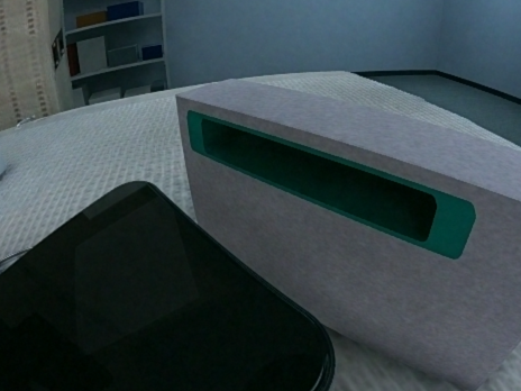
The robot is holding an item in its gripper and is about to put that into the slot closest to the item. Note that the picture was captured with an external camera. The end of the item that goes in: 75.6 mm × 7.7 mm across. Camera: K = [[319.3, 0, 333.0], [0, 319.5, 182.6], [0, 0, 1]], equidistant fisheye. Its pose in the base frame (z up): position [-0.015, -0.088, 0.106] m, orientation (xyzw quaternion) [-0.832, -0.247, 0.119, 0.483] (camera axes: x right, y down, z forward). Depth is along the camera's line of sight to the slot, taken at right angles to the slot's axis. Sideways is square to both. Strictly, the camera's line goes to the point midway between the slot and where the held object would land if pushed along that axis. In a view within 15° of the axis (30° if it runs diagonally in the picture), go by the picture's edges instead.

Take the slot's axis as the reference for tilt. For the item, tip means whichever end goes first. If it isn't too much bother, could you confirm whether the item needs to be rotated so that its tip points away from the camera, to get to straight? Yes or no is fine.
Yes
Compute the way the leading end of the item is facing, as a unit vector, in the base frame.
[0.11, 0.98, 0.18]
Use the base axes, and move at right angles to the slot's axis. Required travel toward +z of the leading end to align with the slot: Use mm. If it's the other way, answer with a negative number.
1.3
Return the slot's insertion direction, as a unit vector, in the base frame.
[0.00, 1.00, 0.00]
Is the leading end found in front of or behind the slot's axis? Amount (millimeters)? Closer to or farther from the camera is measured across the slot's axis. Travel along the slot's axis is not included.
2.8 mm in front
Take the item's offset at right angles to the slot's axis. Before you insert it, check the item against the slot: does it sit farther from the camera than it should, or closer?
Closer
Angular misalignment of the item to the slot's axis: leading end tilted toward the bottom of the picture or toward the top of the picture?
up
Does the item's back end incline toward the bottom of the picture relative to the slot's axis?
yes
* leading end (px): (213,241)
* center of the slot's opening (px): (291,169)
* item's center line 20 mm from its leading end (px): (139,301)
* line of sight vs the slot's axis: 47 degrees
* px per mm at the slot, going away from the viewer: 2.5
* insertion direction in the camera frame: [0.53, -0.41, 0.74]
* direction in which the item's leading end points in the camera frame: [0.62, -0.53, 0.58]
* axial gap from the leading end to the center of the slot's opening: 32.9 mm
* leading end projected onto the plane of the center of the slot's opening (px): (305,178)
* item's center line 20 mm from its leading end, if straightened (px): (136,296)
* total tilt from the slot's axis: 13 degrees
